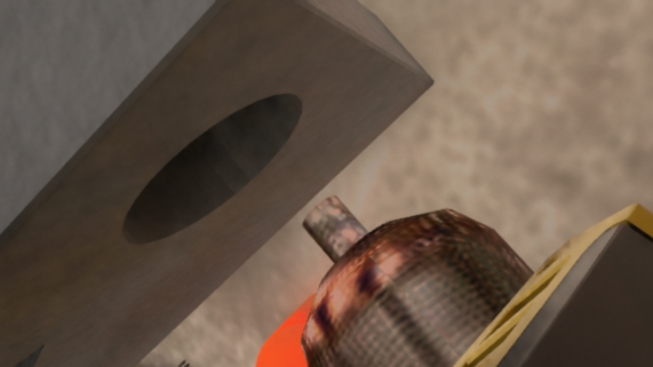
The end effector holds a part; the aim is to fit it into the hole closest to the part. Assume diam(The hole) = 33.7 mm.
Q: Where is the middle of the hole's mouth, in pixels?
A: (216,171)
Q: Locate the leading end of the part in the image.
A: (319,211)
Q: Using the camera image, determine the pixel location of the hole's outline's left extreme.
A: (129,243)
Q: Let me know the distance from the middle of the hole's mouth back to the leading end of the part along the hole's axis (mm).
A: 15
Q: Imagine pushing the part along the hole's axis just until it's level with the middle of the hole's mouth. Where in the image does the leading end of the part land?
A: (257,137)
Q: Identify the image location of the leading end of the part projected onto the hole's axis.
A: (278,245)
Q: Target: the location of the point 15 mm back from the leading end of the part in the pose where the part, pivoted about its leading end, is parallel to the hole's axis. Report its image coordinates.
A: (384,287)
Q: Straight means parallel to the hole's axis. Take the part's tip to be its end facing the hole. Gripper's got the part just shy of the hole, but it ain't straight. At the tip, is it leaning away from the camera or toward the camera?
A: Away
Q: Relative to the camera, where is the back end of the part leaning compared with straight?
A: Toward the camera
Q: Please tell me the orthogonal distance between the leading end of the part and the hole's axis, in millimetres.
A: 8
